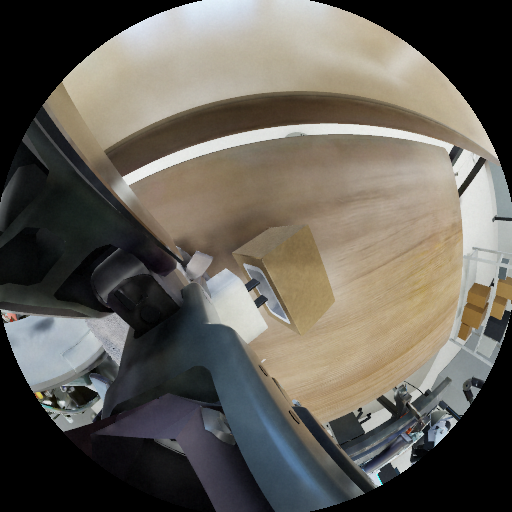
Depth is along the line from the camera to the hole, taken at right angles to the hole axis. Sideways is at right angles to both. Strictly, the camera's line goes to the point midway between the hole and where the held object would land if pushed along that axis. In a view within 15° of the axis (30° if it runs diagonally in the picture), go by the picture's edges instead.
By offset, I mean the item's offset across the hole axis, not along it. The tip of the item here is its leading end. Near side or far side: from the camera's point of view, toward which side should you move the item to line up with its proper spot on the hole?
Far side

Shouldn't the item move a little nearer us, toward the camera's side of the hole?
No

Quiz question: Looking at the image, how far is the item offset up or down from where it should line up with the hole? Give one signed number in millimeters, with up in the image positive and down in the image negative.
+5 mm

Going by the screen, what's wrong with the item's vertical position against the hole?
It's high
